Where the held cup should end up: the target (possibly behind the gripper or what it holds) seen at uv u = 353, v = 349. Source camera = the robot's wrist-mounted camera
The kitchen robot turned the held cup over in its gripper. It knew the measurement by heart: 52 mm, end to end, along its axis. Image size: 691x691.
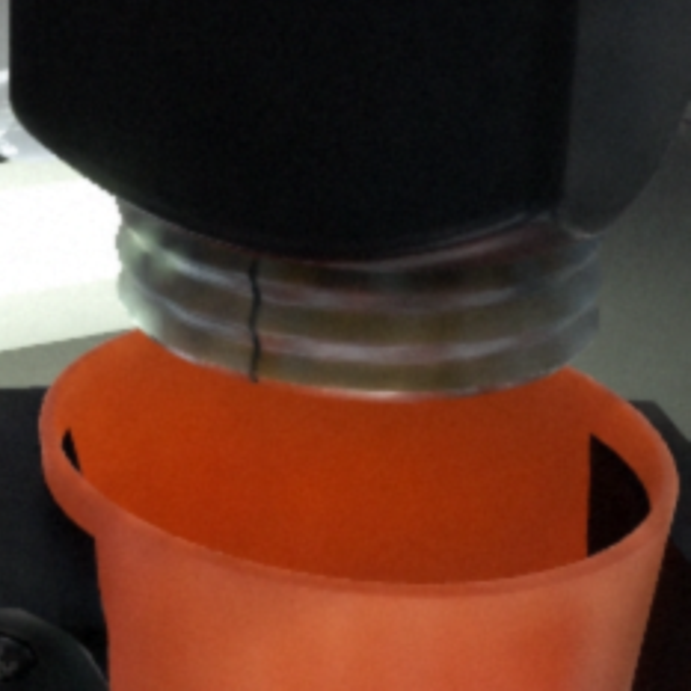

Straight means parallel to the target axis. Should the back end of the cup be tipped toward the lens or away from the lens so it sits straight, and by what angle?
Toward the lens, 2°

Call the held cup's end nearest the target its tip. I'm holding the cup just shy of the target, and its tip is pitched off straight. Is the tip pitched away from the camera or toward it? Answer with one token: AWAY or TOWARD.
TOWARD

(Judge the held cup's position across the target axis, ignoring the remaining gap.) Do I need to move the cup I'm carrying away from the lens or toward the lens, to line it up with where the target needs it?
I need to move it away from the lens.

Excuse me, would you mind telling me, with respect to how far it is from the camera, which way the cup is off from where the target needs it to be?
Too near the camera
